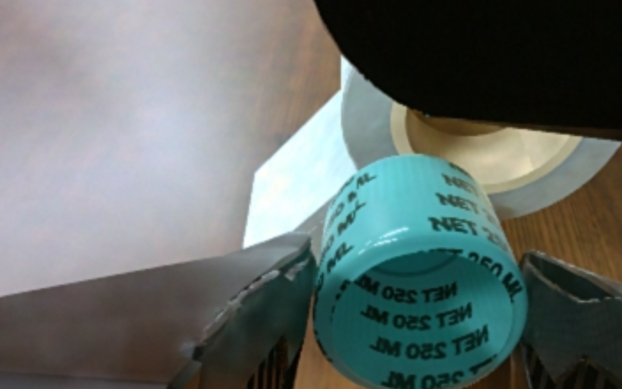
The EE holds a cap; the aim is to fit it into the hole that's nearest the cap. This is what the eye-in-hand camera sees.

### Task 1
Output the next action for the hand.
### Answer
Swing the cap's tail end 12° away from the camera, pivoting on its leading end. Move the cap 20 mm right and 10 mm toward the camera. Then guide it straight in.
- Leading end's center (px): [409, 222]
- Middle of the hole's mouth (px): [492, 118]
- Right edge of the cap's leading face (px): [487, 204]
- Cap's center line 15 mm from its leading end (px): [415, 271]
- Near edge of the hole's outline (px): [481, 42]
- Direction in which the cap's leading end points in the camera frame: [-0.11, -0.46, 0.88]
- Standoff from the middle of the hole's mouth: 13 mm
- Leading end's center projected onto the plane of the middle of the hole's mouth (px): [403, 178]
